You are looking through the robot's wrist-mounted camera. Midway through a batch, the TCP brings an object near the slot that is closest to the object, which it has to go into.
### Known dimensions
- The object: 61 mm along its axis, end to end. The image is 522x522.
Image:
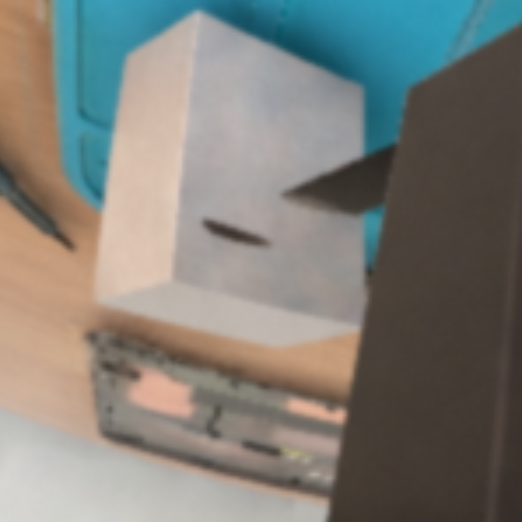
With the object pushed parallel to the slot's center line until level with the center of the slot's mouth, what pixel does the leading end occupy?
(229, 237)
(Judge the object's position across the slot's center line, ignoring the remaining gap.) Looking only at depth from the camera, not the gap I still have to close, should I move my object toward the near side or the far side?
Toward the far side.
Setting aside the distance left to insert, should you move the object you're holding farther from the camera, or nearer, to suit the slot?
Farther
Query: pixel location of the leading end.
(314, 207)
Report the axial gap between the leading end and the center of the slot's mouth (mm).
25 mm
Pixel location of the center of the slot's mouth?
(237, 235)
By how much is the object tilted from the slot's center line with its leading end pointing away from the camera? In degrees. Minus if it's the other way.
5
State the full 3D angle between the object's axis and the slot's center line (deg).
5°
